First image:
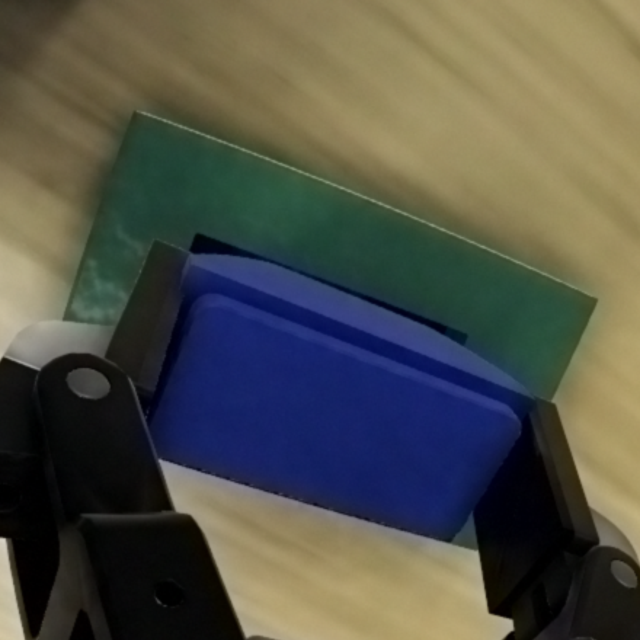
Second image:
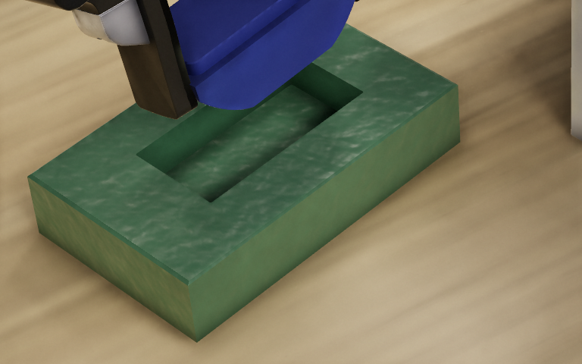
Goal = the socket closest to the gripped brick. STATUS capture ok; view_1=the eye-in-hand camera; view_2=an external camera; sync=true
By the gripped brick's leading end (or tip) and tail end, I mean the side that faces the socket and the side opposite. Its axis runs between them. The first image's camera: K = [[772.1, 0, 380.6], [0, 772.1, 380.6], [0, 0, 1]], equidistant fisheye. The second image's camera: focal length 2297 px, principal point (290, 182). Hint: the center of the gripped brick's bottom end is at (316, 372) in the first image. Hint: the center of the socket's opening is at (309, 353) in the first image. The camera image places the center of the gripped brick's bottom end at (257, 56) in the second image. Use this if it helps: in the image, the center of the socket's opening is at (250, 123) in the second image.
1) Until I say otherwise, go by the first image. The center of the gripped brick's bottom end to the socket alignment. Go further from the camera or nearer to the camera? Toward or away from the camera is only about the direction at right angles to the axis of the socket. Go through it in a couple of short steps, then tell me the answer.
The first image: leading end at (316, 372), socket at (309, 353)
The second image: leading end at (257, 56), socket at (250, 123)
Let g be the gap along the axis, d the offset away from the first image's camera, and s the offset to the right in the first image
s ≈ 0.0 mm
In the first image it looks 3.6 mm out along the axis: 0.3 g + 0.95 d = 3.6
In the second image it looks 19.0 mm out along the axis: 0.76 g + 0.1 d - 0.64 s = 19.0
Solving: g = 25.6 mm, d = -4.3 mm
Answer: further
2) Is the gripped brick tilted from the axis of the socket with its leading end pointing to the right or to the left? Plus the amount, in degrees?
left, 1°
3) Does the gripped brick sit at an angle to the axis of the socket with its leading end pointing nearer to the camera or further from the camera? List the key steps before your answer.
Leading end at (316, 372)
20 mm back along its center line: (337, 424)
If it were straight, that would be at (330, 410)
The difference has a component of 16.1 px further from the camera
At about 5.71 px/mm, that's 16.1 / 5.71 = 2.8 mm
Its tail end leans asin(2.8 / 20) = 8° that way, so its leading end points nearer to the camera
Answer: nearer
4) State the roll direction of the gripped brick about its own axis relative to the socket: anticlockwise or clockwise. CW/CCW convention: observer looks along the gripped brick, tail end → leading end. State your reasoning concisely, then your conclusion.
Across its leading end, its midline runs from (281, 443) to (354, 296)
Matched to the socket, that would run from (285, 444) to (351, 295)
So it's rolled about 3° clockwise
Answer: clockwise
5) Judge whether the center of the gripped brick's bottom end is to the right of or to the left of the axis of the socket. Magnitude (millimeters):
0.0 mm
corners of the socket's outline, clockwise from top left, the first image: (196, 232), (469, 334), (411, 461), (145, 374)
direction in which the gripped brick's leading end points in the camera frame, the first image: [-0.24, -0.43, 0.87]
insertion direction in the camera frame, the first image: [-0.19, -0.32, 0.93]
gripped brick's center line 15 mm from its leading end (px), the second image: (245, 17)
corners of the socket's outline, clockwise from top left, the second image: (135, 154), (287, 48), (363, 92), (210, 203)
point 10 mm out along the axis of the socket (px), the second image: (247, 97)
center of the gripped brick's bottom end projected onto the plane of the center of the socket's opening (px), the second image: (264, 122)
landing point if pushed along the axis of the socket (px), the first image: (303, 336)
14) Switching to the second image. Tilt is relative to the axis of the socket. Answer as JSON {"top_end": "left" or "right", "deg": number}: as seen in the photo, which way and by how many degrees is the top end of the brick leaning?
{"top_end": "left", "deg": 8}
